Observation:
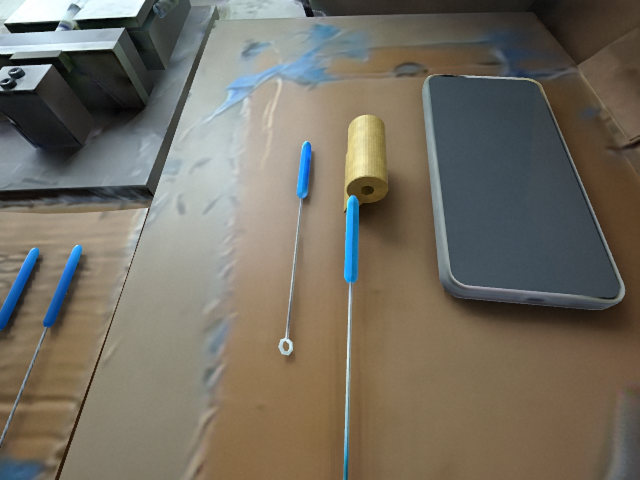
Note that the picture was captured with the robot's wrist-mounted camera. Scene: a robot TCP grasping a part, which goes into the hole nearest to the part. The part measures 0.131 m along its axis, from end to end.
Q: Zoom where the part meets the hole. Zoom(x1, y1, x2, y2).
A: zoom(300, 160, 400, 260)
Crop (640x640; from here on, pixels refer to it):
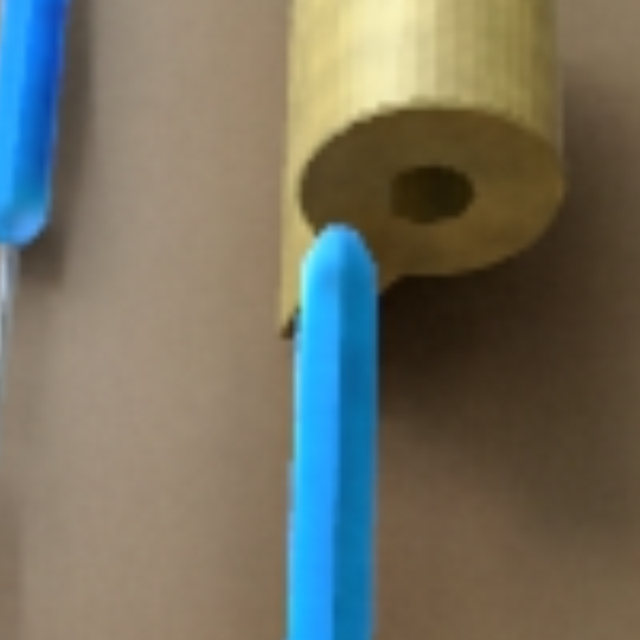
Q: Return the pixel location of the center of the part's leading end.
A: (340, 236)
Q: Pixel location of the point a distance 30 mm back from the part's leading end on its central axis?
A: (330, 582)
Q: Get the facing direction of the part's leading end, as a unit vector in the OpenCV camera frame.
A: [0.07, -0.88, 0.47]
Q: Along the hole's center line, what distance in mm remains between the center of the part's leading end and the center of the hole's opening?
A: 4.4 mm
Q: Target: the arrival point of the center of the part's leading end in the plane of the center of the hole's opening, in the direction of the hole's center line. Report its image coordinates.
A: (340, 192)
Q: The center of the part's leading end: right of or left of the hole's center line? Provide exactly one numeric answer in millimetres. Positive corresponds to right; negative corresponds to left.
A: -6.9
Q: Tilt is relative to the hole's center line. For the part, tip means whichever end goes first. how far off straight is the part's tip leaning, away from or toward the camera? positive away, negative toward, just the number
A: -3°
